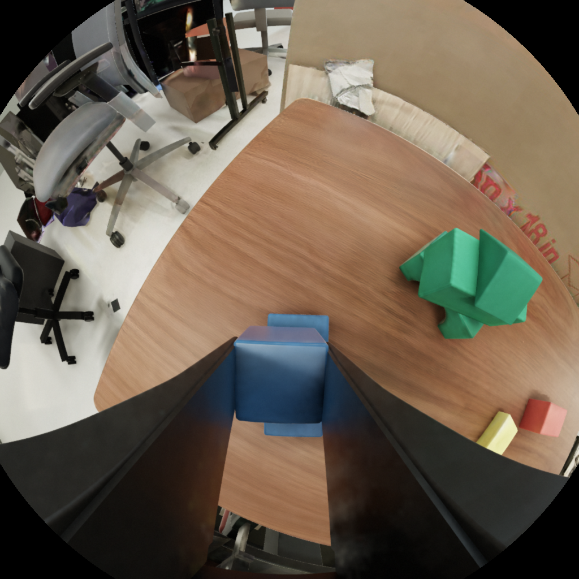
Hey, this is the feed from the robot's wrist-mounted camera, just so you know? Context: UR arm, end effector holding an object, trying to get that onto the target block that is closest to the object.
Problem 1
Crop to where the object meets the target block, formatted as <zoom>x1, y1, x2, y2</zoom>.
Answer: <zoom>120, 220, 390, 490</zoom>
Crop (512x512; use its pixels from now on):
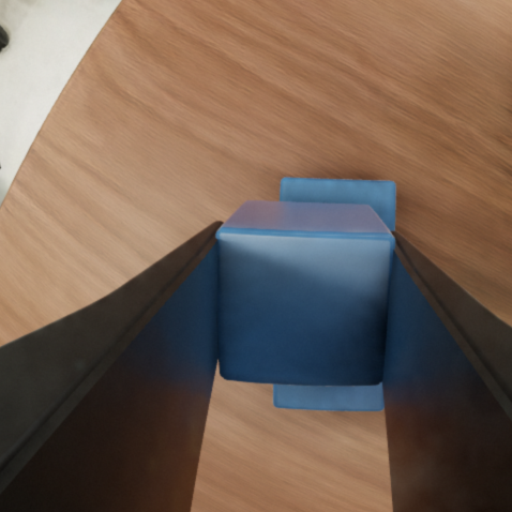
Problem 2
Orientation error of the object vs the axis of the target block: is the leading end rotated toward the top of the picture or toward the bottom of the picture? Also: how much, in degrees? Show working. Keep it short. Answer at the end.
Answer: Leading end at (305, 263)
20 mm back along its center line: (303, 295)
If it were straight, that would be at (300, 275)
The difference has a component of 20.2 px toward the bottom of the picture
At about 5.35 px/mm, that's 20.2 / 5.35 = 3.8 mm
Its tail end leans asin(3.8 / 20) = 11° that way, so its leading end points toward the top of the picture
Final answer: Up, 11°
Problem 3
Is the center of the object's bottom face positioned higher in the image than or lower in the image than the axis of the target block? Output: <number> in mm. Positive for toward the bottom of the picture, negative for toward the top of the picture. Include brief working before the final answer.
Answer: Leading end at (305, 263), target block at (334, 301)
Gap along the axis ≈ 6.4 mm
Pushed straight on, it lands at (306, 260)
Its miss has a component of 41.3 px toward the top of the picture
Scale that way ≈ 4.05 px/mm
Offset = 41.3 / 4.05 = 10.2 mm
Final answer: -10.2
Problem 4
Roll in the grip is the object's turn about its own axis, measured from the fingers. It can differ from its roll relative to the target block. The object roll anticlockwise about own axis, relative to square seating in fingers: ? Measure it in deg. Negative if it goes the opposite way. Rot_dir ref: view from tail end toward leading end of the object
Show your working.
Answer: Across its leading end, its midline runs from (242, 260) to (368, 264)
Square in the fingers, that would run from (242, 258) to (368, 266)
So it's rolled about 1° anticlockwise
Final answer: +1
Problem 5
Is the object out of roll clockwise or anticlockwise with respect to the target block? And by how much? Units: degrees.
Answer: 0°
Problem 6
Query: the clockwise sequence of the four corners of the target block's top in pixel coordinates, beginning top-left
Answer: (279, 175), (397, 180), (385, 413), (271, 409)
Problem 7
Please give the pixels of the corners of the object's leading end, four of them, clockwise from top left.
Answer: (242, 198), (372, 203), (365, 321), (242, 316)
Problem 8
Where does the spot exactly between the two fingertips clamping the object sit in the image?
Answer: (300, 241)
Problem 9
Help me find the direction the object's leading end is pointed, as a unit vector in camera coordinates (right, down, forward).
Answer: [-0.02, 0.00, 1.00]
